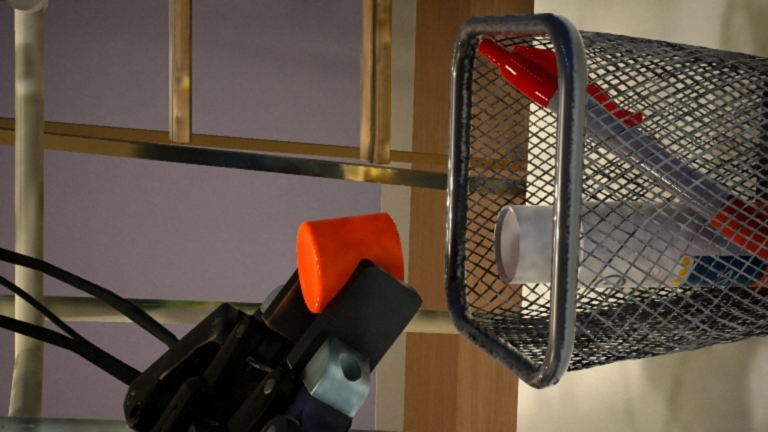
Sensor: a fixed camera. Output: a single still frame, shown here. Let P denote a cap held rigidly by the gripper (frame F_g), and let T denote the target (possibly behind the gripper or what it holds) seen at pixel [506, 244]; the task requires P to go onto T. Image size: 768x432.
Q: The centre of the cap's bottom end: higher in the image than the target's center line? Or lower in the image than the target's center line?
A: Lower

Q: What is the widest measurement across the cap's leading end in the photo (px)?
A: 92

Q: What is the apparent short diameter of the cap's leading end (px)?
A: 26

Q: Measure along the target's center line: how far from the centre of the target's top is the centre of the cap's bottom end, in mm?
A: 36 mm

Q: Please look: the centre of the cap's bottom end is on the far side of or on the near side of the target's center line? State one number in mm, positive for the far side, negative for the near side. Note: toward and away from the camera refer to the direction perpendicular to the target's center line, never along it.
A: 1

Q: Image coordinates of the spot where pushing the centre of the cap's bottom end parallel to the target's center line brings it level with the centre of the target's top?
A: [505, 256]

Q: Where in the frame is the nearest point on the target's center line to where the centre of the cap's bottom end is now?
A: [390, 245]

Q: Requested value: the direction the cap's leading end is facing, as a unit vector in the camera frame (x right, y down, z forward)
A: [0.95, -0.10, 0.28]

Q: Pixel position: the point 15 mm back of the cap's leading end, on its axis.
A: [341, 263]

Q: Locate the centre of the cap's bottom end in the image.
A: [390, 257]

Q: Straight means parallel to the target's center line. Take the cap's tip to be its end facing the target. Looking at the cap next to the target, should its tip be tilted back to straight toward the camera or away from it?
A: Its tip should be tilted back toward the camera.

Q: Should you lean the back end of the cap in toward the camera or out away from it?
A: away

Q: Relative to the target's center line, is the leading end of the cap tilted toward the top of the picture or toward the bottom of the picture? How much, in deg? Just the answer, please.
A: 6° up
